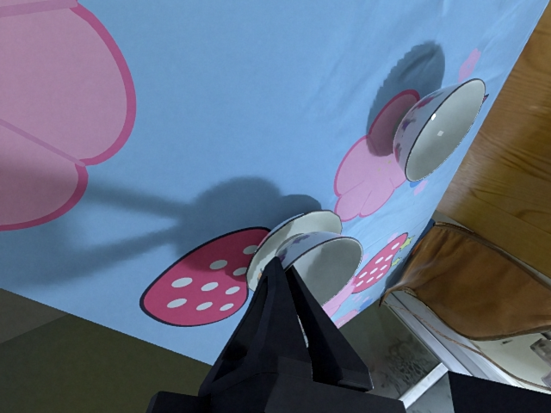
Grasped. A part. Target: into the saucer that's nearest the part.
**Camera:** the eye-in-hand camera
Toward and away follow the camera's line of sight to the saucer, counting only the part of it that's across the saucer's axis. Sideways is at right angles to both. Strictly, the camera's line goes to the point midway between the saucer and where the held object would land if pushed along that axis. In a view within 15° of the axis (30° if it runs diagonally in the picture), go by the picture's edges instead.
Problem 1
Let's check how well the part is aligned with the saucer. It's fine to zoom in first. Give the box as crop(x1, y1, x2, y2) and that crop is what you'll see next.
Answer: crop(130, 80, 370, 320)
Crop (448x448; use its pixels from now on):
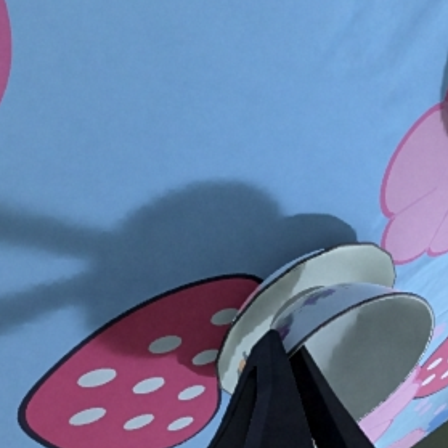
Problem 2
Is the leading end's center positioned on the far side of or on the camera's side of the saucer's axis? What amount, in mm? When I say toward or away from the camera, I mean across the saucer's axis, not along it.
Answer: 24.0 mm to the camera's side
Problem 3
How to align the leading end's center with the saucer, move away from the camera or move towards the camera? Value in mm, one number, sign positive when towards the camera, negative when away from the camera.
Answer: -24.0
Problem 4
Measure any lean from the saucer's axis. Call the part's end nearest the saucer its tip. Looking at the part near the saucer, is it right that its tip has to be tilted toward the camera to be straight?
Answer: Yes
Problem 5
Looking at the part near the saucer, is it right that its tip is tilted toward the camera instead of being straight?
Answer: No
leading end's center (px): [305, 318]
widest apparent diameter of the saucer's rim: 208 px
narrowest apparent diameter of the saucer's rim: 98 px
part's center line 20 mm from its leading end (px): [328, 348]
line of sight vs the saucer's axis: 63°
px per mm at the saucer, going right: 1.8
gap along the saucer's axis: 5.1 mm
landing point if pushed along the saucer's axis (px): [300, 310]
